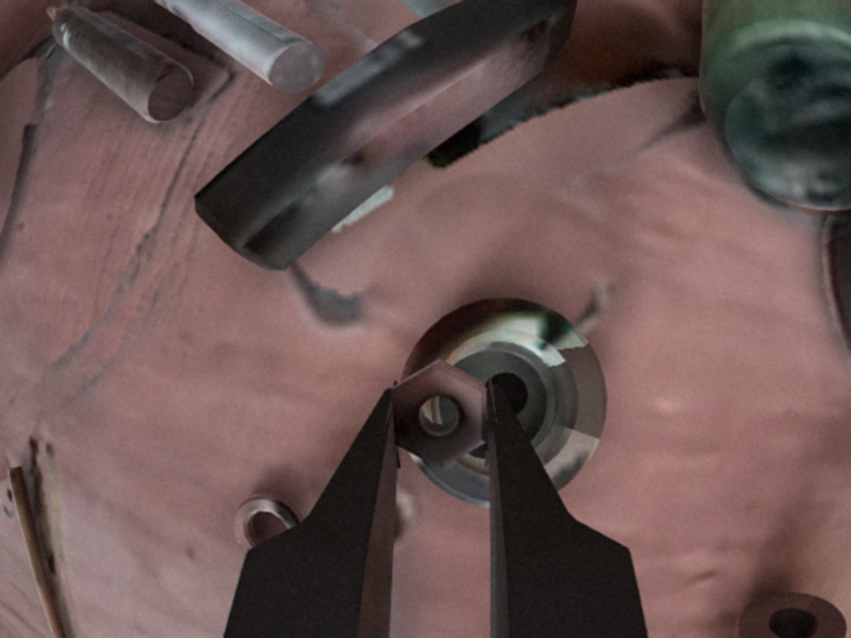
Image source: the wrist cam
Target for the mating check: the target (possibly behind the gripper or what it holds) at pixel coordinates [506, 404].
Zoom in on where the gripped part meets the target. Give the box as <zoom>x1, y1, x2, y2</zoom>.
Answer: <zoom>290, 160, 680, 550</zoom>
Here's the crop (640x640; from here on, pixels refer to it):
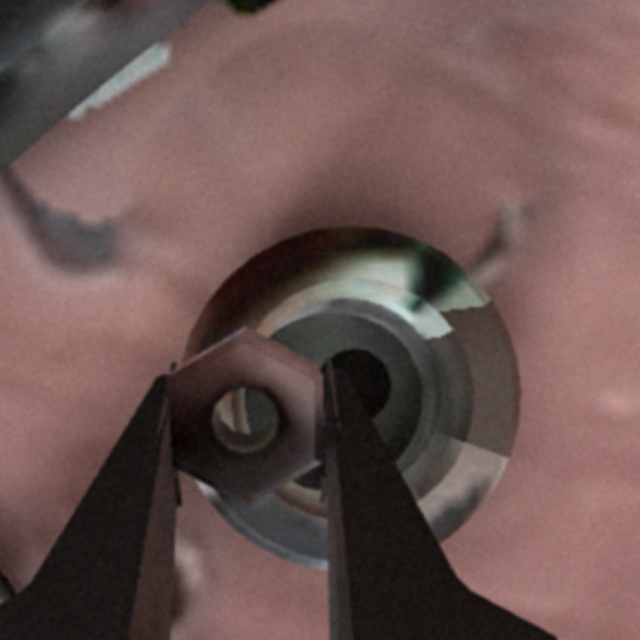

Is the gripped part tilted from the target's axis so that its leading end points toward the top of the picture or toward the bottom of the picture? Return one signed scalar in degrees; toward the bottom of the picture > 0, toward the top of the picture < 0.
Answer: -7

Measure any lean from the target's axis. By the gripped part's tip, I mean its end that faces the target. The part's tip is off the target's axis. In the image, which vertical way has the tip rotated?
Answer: Up
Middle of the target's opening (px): (355, 400)
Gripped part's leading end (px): (247, 403)
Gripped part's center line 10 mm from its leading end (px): (244, 422)
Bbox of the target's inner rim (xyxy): [235, 281, 471, 518]
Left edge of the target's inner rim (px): (234, 402)
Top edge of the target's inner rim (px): (354, 281)
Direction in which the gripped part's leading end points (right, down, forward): [0.06, 0.03, 1.00]
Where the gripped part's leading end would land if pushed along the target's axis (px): (248, 402)
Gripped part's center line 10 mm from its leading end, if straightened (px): (244, 409)
